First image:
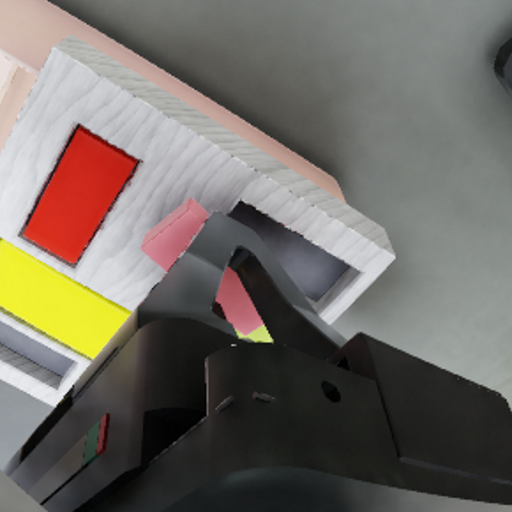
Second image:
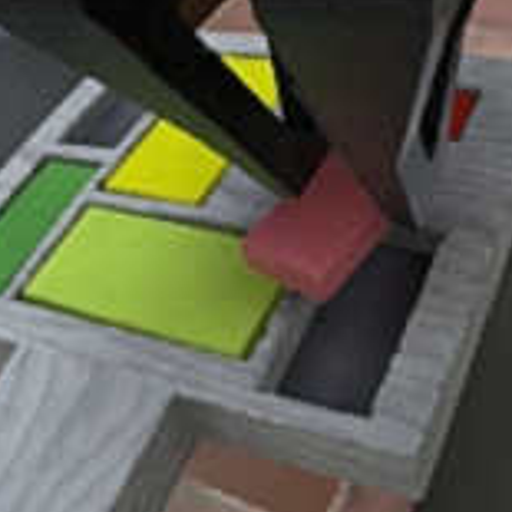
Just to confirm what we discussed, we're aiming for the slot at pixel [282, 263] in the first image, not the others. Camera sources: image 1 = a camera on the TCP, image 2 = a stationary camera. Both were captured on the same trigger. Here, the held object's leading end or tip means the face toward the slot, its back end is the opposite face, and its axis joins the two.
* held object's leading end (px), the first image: (220, 263)
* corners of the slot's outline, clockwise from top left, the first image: (239, 199), (363, 272), (318, 318), (197, 253)
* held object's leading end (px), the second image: (350, 213)
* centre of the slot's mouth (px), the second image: (355, 303)
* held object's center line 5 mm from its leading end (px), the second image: (346, 195)
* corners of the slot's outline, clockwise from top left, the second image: (346, 210), (447, 228), (368, 418), (252, 388)
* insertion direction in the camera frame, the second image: [0.08, 0.61, 0.79]
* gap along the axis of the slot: 5.3 mm
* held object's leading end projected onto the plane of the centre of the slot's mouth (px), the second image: (354, 232)
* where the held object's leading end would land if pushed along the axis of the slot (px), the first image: (221, 253)
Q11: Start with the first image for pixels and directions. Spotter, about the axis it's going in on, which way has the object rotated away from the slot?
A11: Clockwise
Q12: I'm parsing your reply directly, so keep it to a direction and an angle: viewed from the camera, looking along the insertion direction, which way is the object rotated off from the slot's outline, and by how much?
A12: clockwise 14°
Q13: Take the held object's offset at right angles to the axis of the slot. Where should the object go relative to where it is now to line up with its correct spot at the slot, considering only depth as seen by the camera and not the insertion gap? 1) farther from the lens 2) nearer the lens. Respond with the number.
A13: 1
